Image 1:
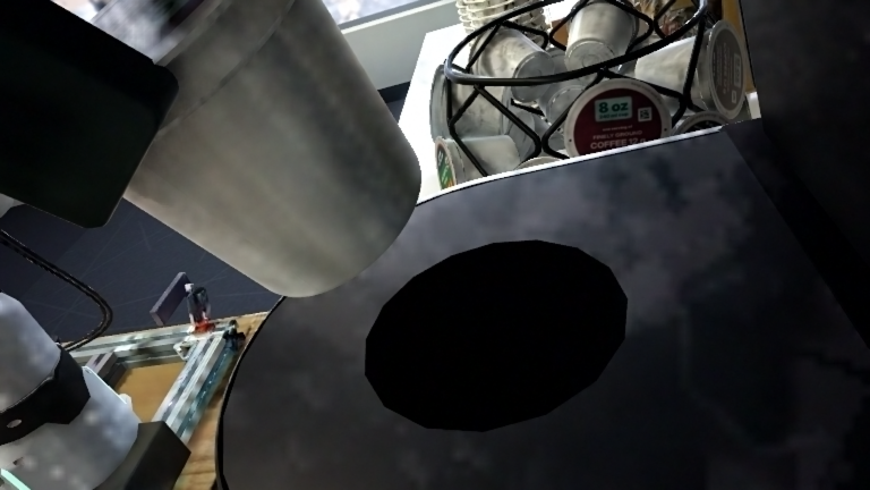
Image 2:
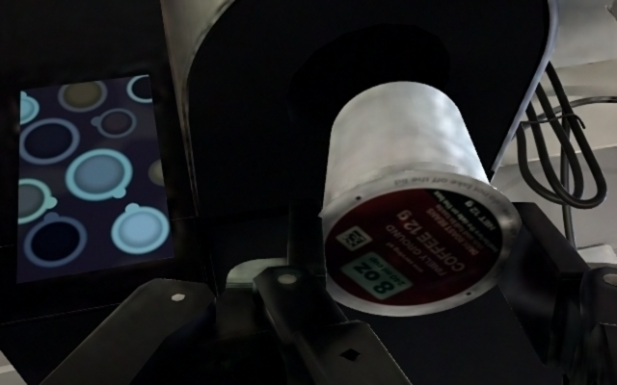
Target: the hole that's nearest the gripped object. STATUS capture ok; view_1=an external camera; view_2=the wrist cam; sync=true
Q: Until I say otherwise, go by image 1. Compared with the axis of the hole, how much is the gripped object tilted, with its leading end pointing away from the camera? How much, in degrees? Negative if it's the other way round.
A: +9
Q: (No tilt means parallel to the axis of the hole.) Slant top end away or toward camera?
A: away
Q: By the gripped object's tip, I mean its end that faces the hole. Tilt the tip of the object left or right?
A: Left
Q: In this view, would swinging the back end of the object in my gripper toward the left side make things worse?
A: Yes
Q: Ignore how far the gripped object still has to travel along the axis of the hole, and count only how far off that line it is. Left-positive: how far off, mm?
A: 19.5 mm
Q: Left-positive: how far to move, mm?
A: -19.5 mm
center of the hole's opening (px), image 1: [488, 321]
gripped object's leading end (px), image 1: [341, 218]
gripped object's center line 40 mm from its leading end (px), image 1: [171, 42]
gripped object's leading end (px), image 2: [395, 131]
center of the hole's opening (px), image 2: [368, 88]
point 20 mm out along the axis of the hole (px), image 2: [386, 134]
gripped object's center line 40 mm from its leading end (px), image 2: [410, 236]
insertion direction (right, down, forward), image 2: [-0.23, -0.81, 0.54]
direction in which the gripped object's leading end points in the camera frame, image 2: [0.00, -0.69, 0.72]
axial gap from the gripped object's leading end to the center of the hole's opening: 33.5 mm
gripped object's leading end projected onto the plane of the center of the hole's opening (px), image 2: [363, 47]
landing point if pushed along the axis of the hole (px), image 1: [400, 349]
